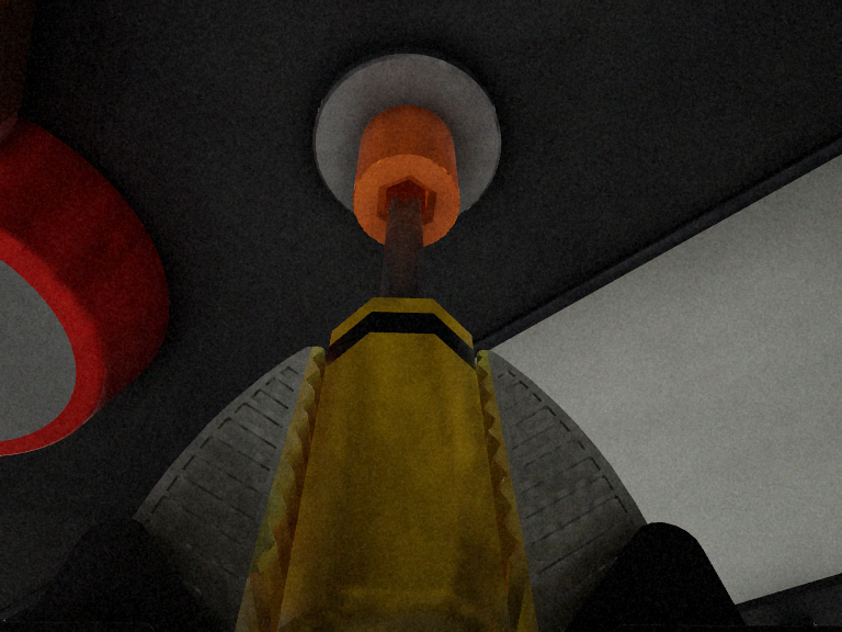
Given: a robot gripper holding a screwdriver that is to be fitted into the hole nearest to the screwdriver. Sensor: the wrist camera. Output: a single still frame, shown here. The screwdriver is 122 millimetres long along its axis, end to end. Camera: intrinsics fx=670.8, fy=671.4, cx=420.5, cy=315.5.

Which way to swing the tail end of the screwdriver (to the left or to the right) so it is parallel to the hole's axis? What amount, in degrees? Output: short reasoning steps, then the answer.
Leading end at [404, 208]
50 mm back along its center line: [402, 310]
If it were straight, that would be at [402, 335]
The difference has a component of 0.7 px to the left
At about 5.05 px/mm, that's 0.7 / 5.05 = 0.1 mm
Its tail end leans asin(0.1 / 50) = 0° that way
Final answer: 0°
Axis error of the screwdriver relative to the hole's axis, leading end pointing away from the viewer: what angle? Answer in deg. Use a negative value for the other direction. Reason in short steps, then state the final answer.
If it were straight, the screwdriver would be seen about 30° from end-on
It's seen about 23° from end-on
Its tail end leans 30 - 23 = 7° toward the viewer, so its leading end points away from the viewer
Final answer: 7
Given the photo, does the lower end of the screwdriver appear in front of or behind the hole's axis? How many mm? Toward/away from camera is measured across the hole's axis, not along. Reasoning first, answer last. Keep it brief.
Leading end at [404, 208], hole at [406, 204]
Gap along the axis ≈ 1.9 mm
Pushed straight in, it lands at [404, 205]
Its miss has a component of 0.3 px away from the viewer
Scale that way ≈ 3.37 px/mm
Offset = 0.3 / 3.37 = 0.1 mm
Final answer: 0.1 mm behind
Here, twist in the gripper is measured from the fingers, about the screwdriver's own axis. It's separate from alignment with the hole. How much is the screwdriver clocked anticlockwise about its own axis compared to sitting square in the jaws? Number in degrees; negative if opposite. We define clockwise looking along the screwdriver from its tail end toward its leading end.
-1
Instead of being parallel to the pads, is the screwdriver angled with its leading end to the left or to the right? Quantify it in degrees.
0°
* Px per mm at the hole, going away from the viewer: 3.4
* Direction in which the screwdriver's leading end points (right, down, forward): [-0.01, -0.53, 0.85]
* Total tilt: 7°
